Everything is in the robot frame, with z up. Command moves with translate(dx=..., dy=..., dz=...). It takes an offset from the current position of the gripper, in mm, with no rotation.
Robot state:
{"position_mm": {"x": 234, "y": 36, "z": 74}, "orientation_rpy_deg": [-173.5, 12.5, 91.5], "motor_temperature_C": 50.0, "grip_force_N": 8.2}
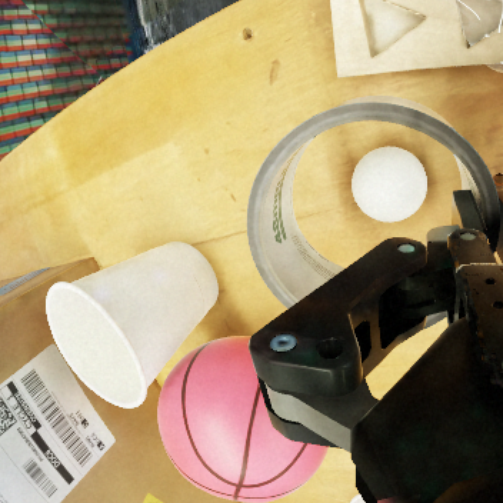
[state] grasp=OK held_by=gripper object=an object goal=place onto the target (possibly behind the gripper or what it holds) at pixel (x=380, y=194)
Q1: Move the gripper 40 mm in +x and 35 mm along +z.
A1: translate(dx=40, dy=0, dz=35)
